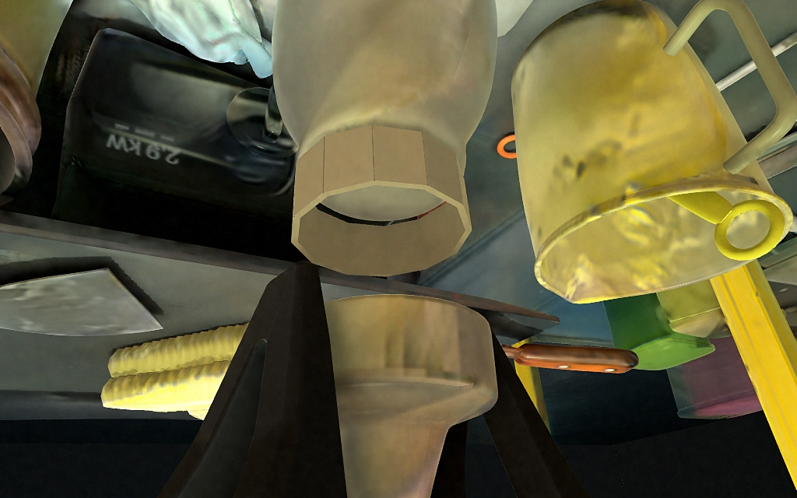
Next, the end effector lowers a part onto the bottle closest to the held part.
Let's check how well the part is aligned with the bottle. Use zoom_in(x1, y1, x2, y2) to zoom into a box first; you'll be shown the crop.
zoom_in(220, 38, 680, 498)
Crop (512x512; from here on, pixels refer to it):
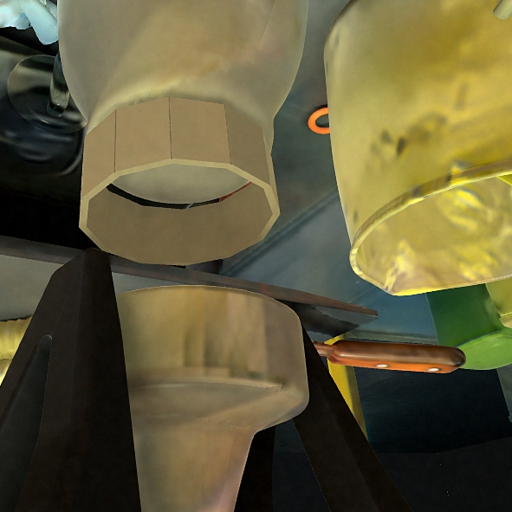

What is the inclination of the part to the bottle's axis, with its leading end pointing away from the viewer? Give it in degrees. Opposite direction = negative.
+1

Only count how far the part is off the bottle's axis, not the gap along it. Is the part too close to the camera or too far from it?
Too far

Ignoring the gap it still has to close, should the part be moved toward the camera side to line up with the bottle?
Yes

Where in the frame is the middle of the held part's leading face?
(185, 326)

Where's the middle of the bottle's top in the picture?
(179, 220)

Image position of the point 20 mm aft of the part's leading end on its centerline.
(191, 434)

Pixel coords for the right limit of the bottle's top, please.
(278, 215)

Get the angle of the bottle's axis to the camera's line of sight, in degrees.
59 deg

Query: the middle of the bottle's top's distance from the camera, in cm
10.7 cm

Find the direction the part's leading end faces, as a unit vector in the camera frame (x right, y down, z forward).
[-0.06, -0.86, 0.51]

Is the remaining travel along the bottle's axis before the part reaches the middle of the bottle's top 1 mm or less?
no

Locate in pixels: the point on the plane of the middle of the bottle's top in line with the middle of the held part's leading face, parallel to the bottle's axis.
(181, 245)

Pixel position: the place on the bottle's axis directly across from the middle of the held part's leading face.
(183, 307)
